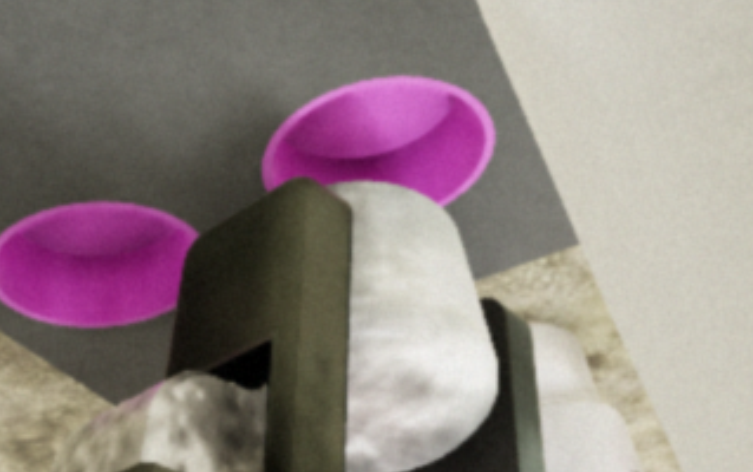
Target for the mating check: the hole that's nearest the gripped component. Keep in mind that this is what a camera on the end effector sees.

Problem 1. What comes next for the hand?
Tilt the gripped component's tail end 11 deg further from the camera, pivoting on its leading end. Move the gripped component 6.9 mm to the right and 5.3 mm further from the camera. Then guide it straight in.

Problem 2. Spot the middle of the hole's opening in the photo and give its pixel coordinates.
(379, 159)

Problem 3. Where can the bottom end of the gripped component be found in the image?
(349, 266)

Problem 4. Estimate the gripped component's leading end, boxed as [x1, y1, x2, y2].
[235, 181, 460, 341]

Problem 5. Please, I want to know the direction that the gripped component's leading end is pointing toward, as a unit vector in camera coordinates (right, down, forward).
[-0.11, -0.63, 0.77]

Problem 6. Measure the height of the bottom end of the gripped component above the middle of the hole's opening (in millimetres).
20.0

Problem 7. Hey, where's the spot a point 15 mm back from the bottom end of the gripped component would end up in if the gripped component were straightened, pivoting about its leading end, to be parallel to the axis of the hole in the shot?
(370, 374)

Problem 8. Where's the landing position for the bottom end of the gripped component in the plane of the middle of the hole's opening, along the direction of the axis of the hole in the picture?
(325, 146)
